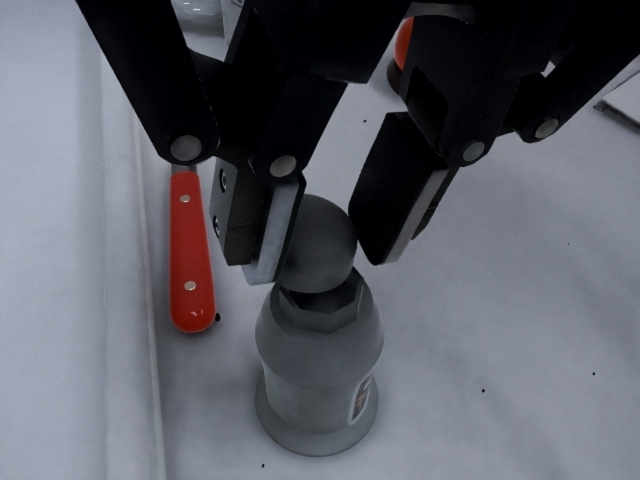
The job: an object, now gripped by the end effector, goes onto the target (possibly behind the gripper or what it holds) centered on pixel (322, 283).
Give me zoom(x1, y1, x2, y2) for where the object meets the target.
zoom(210, 150, 420, 360)
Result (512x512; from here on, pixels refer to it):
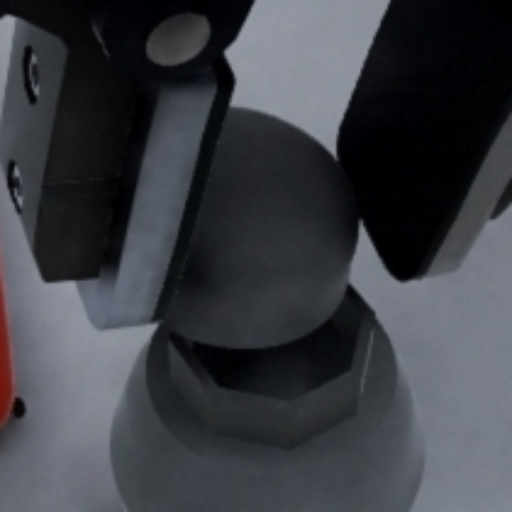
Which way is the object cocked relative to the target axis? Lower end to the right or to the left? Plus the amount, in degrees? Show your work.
Lower end at (225, 242)
10 mm back along its center line: (244, 184)
If it were straight, that would be at (225, 182)
The difference has a component of 19.3 px to the right
At about 9.15 px/mm, that's 19.3 / 9.15 = 2.1 mm
Its tail end leans asin(2.1 / 10) = 12° that way, so its lower end points to the left
Final answer: left, 12°
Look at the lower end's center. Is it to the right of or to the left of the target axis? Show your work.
Lower end at (225, 242), target at (273, 326)
Gap along the axis ≈ 6.1 mm
Pushed straight on, it lands at (224, 276)
Its miss has a component of 50.1 px to the left
Scale that way ≈ 8.63 px/mm
Offset = 50.1 / 8.63 = 5.8 mm
Final answer: left
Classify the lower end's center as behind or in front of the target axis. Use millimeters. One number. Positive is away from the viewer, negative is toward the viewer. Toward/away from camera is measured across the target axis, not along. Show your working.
Lower end at (225, 242), target at (273, 326)
Gap along the axis ≈ 6.1 mm
Pushed straight on, it lands at (224, 276)
Its miss has a component of 48.3 px away from the viewer
Scale that way ≈ 6.75 px/mm
Offset = 48.3 / 6.75 = 7.2 mm
Final answer: +7.2
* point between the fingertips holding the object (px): (246, 236)
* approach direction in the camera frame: [-0.03, 0.67, 0.74]
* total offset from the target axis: 9.2 mm
